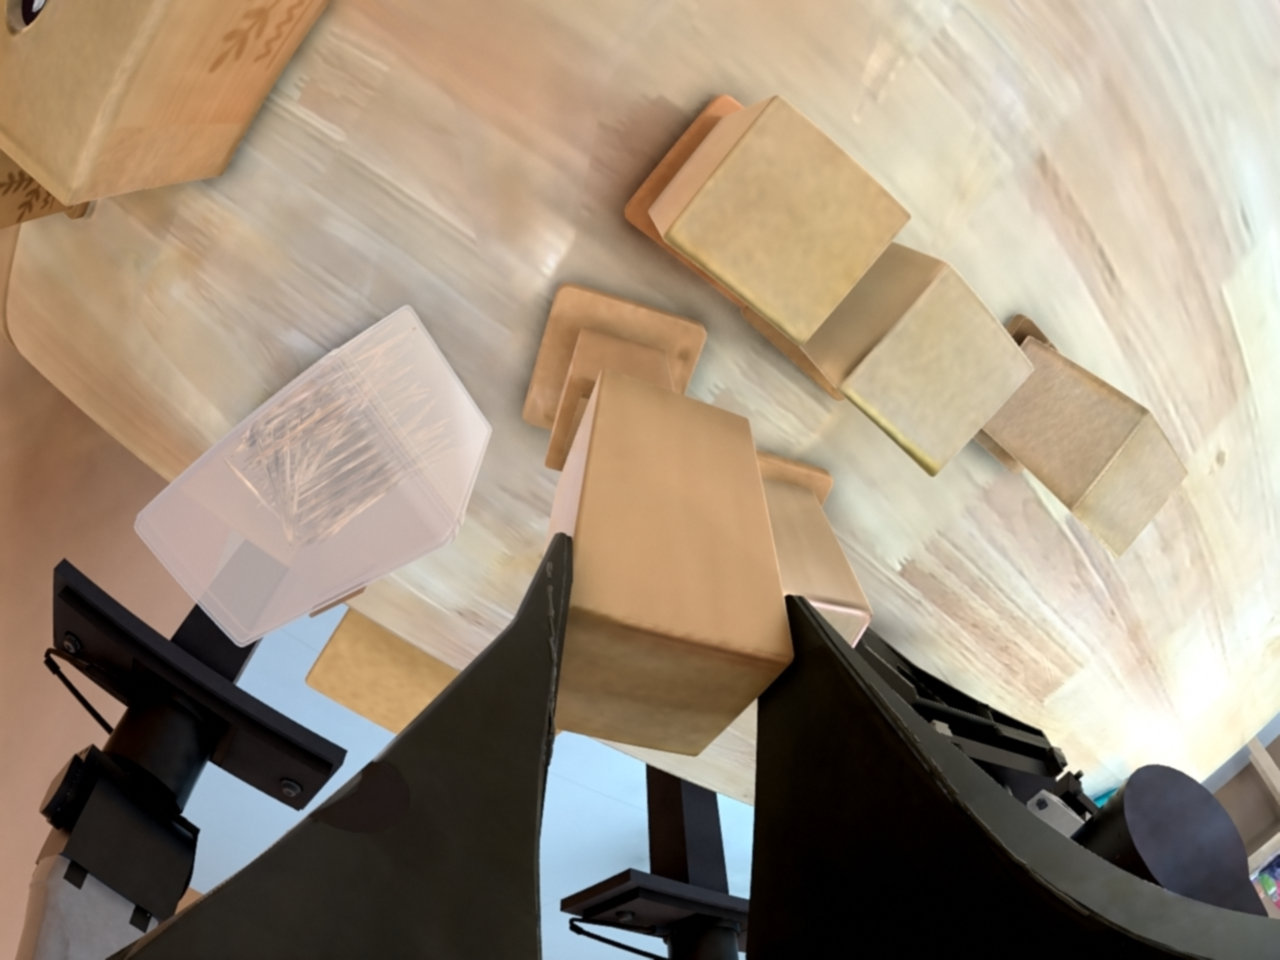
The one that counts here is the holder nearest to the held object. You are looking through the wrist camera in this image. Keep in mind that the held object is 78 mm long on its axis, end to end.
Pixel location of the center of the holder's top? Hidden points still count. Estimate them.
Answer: (609,437)

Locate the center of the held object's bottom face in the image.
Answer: (649,453)

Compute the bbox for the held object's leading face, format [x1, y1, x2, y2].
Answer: [556, 366, 751, 526]

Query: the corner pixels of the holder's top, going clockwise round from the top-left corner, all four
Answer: (570,372), (679,404), (644,495), (542,468)

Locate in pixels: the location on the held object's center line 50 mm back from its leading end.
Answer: (646,588)

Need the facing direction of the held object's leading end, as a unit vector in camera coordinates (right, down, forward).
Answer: [0.03, -0.62, 0.79]

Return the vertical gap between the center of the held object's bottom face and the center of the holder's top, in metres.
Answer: 0.006 m

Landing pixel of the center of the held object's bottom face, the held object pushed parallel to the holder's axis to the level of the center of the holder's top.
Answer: (648,443)

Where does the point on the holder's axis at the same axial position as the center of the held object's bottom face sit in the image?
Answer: (608,446)

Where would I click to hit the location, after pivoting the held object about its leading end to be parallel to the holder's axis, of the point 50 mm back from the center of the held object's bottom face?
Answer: (658,562)

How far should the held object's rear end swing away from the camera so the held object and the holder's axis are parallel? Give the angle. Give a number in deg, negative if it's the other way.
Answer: -9

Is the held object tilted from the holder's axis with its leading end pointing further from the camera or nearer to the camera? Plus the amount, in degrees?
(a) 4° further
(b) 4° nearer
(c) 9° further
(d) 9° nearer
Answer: d

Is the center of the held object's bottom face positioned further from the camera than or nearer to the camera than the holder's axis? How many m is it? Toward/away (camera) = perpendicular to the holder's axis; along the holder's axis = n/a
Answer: Further, 0.002 m

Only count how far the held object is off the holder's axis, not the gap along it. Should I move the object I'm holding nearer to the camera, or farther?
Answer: I should move it nearer.

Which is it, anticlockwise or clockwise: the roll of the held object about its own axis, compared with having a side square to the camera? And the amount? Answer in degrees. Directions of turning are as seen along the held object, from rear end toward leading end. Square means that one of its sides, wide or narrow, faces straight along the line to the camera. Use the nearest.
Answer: Clockwise, 20°

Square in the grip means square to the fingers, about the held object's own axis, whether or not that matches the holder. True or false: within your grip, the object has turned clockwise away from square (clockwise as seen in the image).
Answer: True

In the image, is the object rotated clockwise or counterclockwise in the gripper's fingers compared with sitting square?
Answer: clockwise

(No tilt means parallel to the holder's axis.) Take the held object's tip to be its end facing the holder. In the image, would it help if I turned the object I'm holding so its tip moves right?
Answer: No

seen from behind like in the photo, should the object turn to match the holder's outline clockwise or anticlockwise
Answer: anticlockwise

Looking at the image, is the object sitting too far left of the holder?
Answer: No

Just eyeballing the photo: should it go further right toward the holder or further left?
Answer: It should go further left.
